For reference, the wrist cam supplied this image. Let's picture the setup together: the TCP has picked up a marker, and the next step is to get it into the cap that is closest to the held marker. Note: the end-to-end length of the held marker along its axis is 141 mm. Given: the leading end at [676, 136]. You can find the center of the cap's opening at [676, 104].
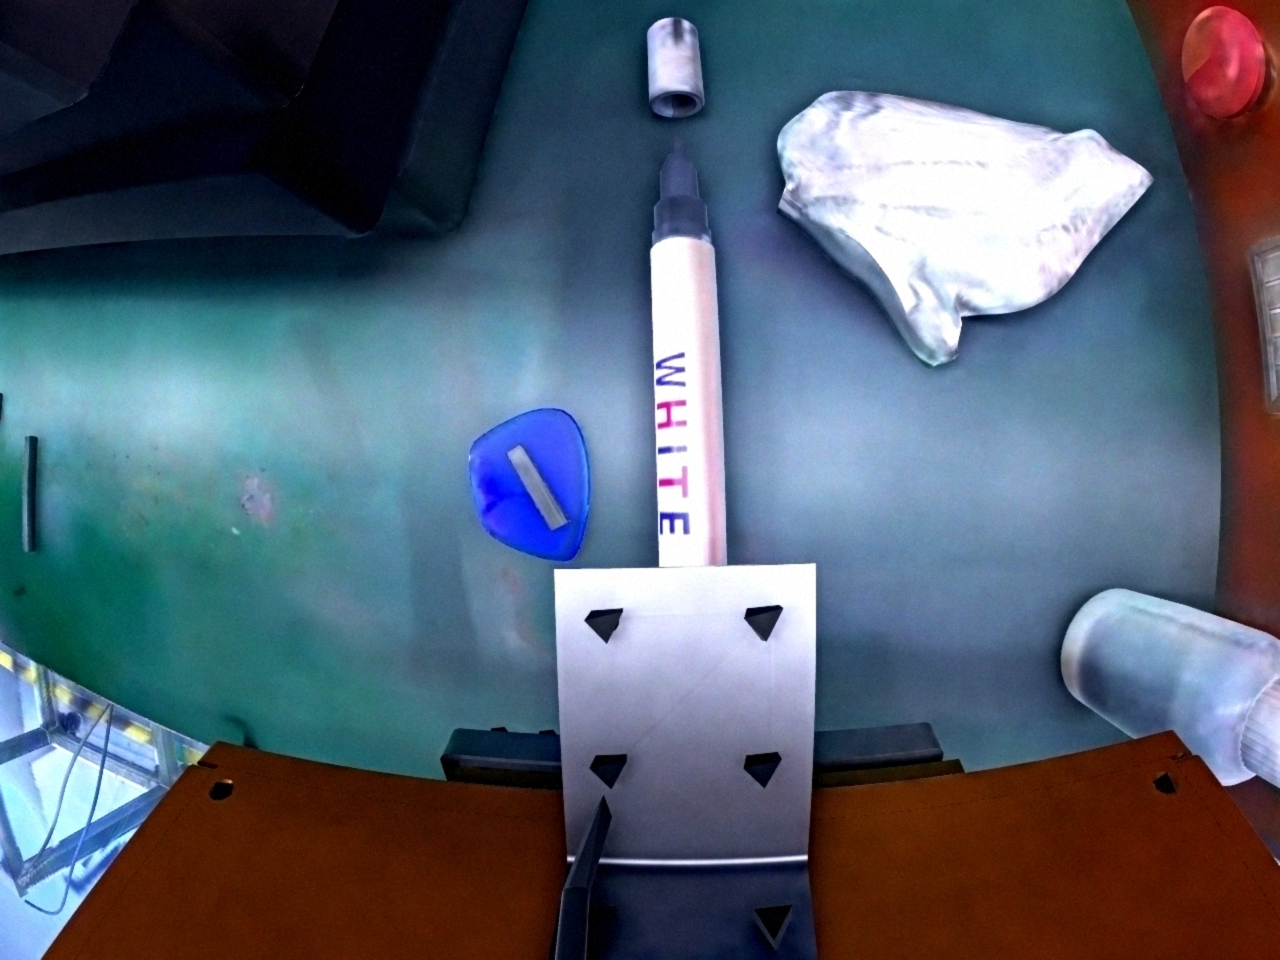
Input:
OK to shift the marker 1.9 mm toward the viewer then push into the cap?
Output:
Not yet. That move goes the wrong way. Tilt the marker's rear end 3° away from the viewer, pivoting on its leading end. Shift the marker 1.9 mm away from the viewer. Then slide it straight in.
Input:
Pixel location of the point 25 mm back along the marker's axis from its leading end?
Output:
[680, 216]
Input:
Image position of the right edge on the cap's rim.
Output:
[697, 103]
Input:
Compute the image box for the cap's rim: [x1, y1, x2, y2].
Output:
[656, 93, 696, 114]
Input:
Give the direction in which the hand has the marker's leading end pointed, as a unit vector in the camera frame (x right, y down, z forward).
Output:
[-0.03, -1.00, 0.03]
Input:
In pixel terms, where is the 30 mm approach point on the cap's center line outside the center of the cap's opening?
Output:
[682, 197]
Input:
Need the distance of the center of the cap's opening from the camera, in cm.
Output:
18.7 cm
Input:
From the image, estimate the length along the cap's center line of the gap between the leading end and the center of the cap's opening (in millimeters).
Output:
11.9
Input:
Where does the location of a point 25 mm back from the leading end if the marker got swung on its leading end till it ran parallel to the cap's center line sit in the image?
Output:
[680, 218]
